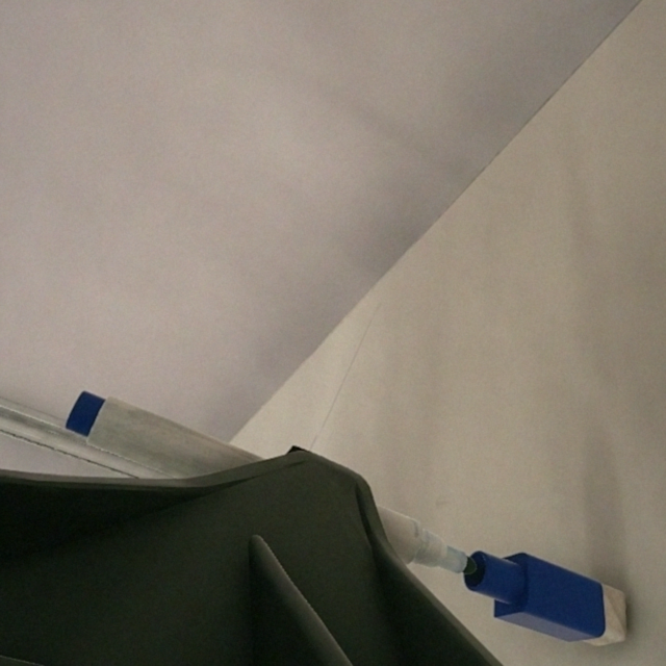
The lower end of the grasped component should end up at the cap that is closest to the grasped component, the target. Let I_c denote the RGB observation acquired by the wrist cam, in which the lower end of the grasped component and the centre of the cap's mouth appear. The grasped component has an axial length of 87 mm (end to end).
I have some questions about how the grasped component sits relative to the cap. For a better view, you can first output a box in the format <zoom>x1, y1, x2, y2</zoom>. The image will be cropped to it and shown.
<zoom>370, 446, 590, 666</zoom>
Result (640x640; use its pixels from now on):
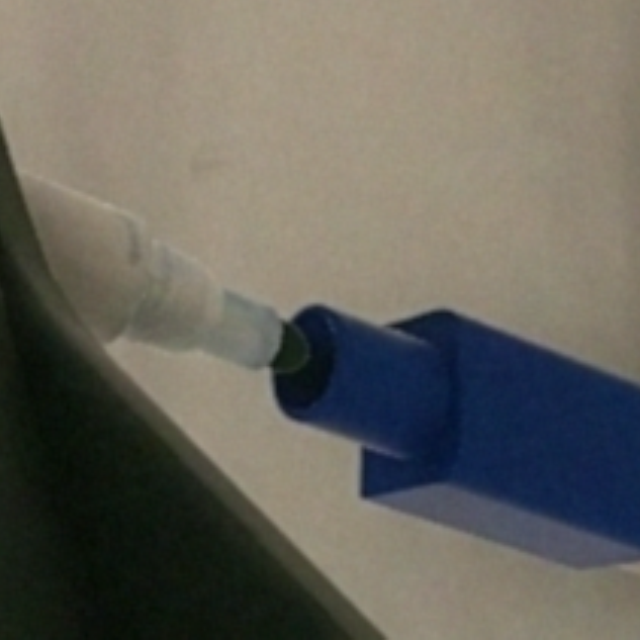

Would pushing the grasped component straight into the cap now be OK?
Not yet. Swing the grasped component's tail end 4° nearer to the camera, pivoting on its leading end. Shift the grasped component 8.1 mm further from the camera. Then slide it straight in.
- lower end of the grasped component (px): [304, 355]
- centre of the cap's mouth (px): [304, 361]
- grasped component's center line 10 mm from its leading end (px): [186, 308]
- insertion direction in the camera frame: [0.87, 0.40, 0.29]
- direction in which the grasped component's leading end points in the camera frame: [0.88, 0.41, 0.22]
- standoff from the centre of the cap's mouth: 5.9 mm
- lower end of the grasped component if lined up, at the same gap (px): [242, 338]
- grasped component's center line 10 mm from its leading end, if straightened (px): [189, 314]
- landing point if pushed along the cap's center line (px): [369, 378]
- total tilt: 4°
